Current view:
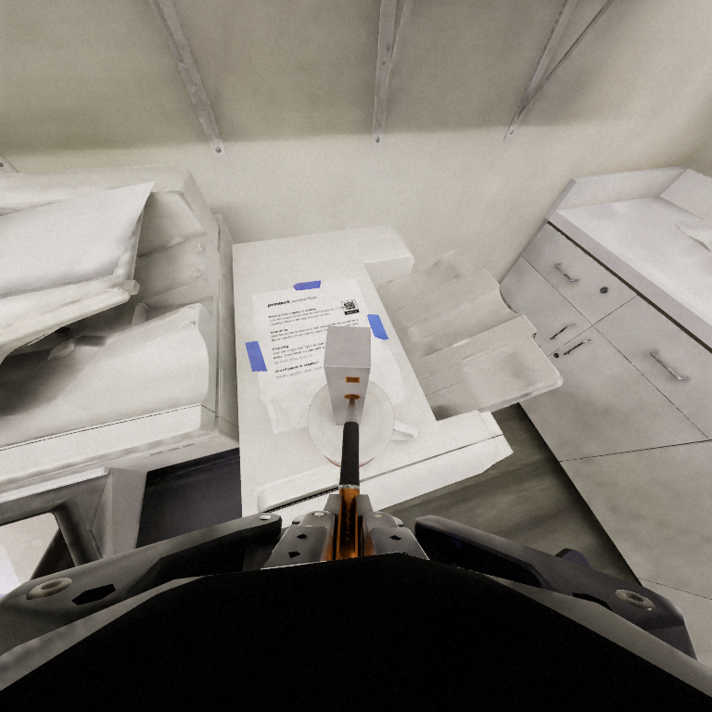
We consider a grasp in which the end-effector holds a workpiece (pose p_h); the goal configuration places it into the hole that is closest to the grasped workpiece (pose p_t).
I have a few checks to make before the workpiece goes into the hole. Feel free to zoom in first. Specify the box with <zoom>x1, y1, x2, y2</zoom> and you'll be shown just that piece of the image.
<zoom>310, 370, 410, 470</zoom>
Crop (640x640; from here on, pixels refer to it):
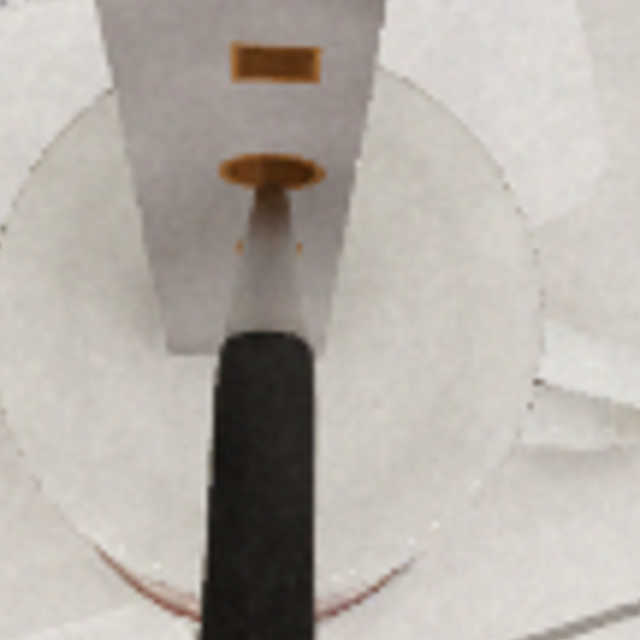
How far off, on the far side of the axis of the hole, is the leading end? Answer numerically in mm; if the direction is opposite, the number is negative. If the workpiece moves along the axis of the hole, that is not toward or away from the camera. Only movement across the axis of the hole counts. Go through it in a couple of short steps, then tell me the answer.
Leading end at (271,188), hole at (271,172)
Gap along the axis ≈ 0.3 mm
Pushed straight in, it lands at (271,185)
Its miss has a component of 13.1 px farther from the camera
Scale that way ≈ 3.08 px/mm
Offset = 13.1 / 3.08 = 4.3 mm
=> +4.3
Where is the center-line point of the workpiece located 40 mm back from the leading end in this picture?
(258,570)
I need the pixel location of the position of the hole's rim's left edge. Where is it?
(227,171)
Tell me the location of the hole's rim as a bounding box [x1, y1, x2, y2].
[227, 156, 315, 187]
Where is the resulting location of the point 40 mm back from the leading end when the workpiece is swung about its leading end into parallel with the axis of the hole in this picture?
(257,579)
